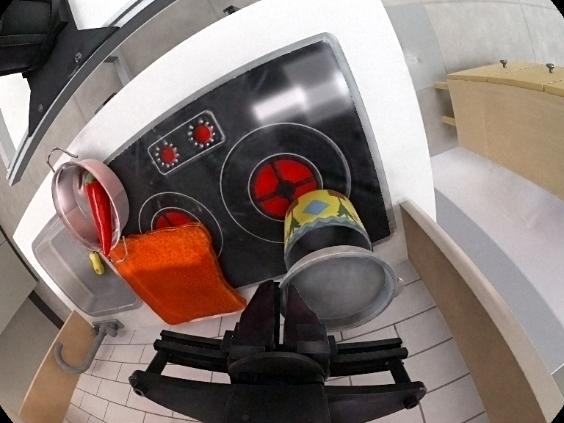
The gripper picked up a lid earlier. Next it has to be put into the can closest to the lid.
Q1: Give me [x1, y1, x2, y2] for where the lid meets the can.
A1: [180, 110, 420, 350]
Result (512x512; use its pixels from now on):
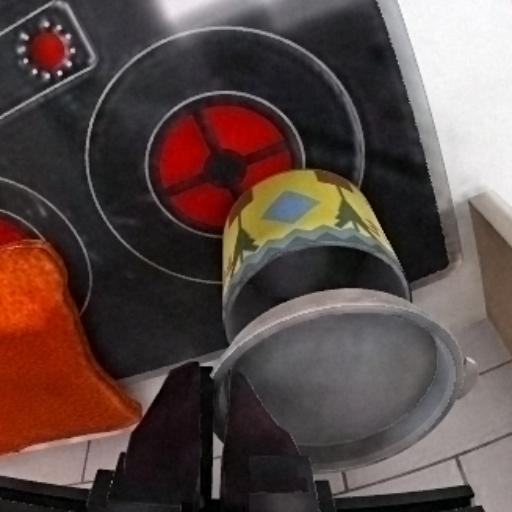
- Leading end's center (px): [332, 376]
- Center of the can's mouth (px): [319, 322]
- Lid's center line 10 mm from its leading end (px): [338, 406]
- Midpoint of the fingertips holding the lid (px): [216, 404]
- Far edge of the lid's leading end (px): [345, 438]
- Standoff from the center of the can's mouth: 35.1 mm
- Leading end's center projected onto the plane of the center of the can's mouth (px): [313, 293]
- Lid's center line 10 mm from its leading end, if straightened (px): [339, 406]

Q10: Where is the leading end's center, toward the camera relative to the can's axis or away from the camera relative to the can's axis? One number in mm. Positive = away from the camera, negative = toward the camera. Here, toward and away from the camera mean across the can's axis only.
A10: -12.3

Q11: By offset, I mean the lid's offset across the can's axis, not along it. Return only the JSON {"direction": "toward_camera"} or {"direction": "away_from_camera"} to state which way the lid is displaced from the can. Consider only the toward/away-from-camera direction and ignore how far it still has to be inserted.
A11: {"direction": "toward_camera"}

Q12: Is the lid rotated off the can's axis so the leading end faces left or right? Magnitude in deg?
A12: Right, 1°

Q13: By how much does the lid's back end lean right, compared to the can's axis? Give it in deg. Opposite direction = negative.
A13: -1
